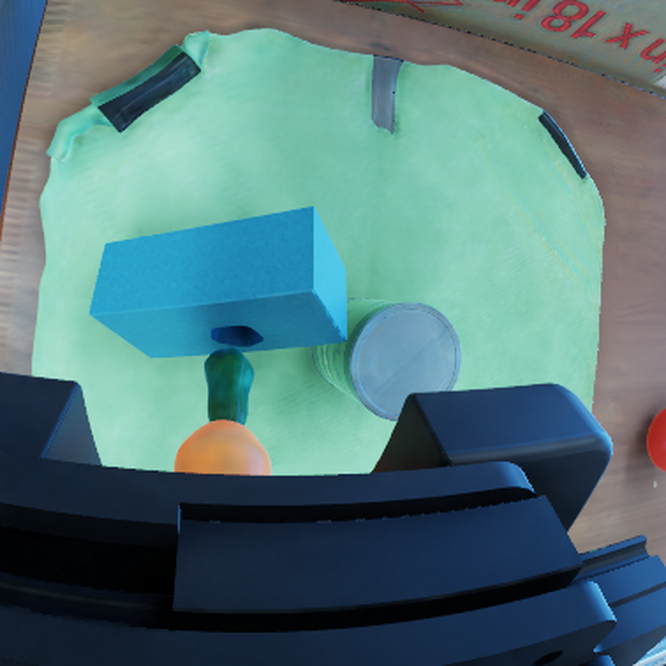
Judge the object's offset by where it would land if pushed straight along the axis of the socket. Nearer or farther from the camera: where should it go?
nearer
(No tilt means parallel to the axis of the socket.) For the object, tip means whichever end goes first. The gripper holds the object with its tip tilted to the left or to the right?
The tip is tilted to the left.
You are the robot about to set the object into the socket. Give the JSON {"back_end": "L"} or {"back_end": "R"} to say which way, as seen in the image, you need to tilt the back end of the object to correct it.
{"back_end": "L"}
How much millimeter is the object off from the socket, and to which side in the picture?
2 mm to the left
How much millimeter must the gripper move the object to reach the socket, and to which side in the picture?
2 mm to the right
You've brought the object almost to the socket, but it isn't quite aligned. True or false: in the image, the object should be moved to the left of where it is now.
False
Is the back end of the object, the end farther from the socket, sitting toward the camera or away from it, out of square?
Toward the camera
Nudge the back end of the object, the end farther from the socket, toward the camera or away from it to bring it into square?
Away from it
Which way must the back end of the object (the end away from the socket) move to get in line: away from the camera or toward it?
Away from the camera
